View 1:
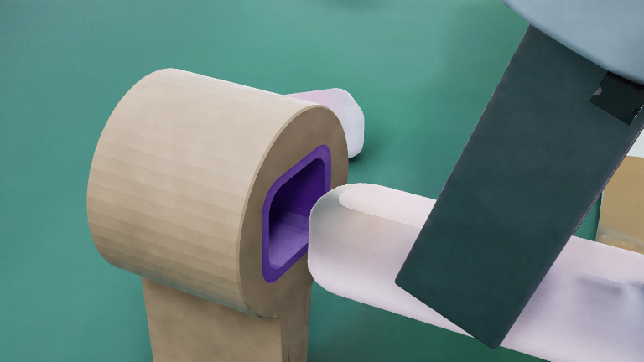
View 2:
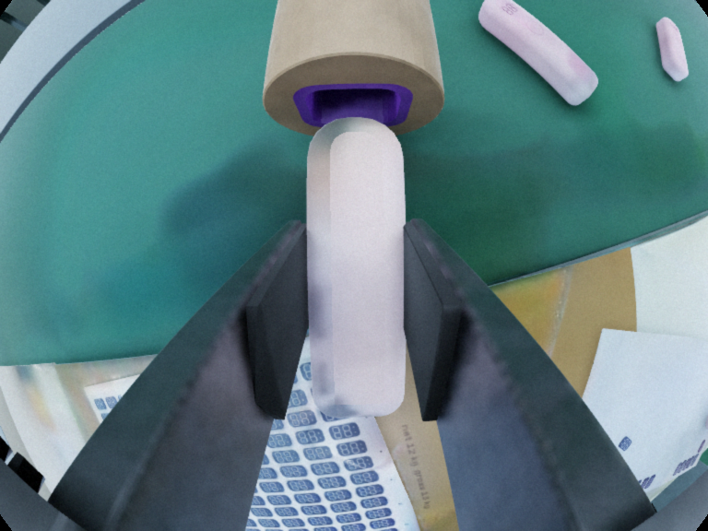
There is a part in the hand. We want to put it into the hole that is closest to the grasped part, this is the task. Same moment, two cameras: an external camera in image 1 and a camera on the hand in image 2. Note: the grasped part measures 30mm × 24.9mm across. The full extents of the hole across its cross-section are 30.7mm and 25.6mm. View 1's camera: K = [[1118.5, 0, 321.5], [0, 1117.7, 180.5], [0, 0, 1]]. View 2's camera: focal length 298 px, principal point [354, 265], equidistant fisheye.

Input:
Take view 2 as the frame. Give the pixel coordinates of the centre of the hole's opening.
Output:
[353, 107]

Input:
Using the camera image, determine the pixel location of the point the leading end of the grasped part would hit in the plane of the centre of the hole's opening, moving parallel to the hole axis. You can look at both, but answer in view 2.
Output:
[354, 111]

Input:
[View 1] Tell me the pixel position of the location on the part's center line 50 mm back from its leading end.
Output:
[487, 275]

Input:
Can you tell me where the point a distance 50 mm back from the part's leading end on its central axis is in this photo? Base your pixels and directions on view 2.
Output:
[356, 273]

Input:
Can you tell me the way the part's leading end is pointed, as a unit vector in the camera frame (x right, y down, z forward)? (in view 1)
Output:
[-0.88, -0.24, 0.41]

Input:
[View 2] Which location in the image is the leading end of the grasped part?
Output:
[354, 126]

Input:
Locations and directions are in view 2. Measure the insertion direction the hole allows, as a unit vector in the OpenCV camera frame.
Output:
[0.00, -1.00, -0.03]

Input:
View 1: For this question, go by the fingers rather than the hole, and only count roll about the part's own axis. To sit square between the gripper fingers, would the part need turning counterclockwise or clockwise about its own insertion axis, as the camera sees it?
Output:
Counterclockwise

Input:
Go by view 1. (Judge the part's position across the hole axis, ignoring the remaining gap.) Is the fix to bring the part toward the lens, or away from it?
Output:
Toward the lens, 1.6 mm.

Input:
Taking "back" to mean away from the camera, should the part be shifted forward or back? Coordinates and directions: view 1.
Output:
forward

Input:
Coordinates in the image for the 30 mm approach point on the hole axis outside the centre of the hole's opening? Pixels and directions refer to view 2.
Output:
[353, 191]

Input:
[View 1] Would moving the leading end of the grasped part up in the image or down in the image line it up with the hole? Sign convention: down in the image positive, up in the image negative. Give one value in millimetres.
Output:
-2.2

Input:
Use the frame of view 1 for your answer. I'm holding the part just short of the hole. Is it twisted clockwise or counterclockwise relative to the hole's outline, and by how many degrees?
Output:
Clockwise, 4 degrees.

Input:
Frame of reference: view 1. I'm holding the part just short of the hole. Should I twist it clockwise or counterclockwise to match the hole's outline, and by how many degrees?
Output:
Counterclockwise, 4 degrees.

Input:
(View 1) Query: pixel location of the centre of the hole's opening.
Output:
[297, 212]

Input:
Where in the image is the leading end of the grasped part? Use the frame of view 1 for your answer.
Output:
[316, 227]

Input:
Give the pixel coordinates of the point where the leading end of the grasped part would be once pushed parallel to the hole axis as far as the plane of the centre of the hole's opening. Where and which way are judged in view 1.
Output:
[297, 221]

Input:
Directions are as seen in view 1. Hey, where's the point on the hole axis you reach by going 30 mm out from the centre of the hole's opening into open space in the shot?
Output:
[395, 241]

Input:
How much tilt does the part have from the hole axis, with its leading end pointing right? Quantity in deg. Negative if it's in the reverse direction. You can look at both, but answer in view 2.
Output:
-1

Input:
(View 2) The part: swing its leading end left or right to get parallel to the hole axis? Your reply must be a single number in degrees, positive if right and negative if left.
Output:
1

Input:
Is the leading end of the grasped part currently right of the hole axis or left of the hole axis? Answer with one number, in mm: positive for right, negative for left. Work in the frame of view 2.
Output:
0.1

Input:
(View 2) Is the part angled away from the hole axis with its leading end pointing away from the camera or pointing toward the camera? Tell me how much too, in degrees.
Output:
0°
